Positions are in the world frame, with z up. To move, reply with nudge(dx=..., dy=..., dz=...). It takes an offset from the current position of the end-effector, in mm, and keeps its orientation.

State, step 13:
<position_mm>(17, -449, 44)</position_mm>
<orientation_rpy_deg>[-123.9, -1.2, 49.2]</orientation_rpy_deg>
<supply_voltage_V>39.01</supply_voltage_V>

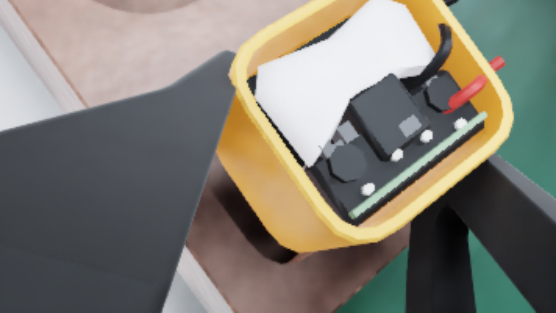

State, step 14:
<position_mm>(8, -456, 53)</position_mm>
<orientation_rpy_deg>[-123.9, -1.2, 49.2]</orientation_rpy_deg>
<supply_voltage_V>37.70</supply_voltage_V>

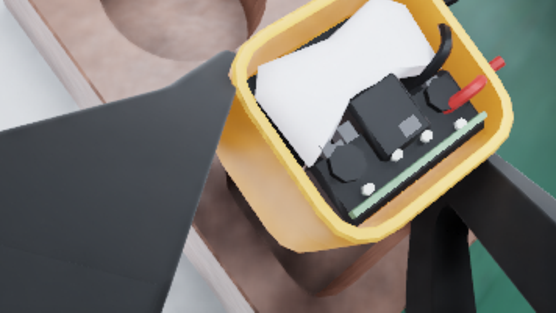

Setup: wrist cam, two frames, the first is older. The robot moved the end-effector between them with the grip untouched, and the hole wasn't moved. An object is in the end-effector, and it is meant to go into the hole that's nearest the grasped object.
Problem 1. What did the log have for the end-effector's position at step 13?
(17, -449, 44)
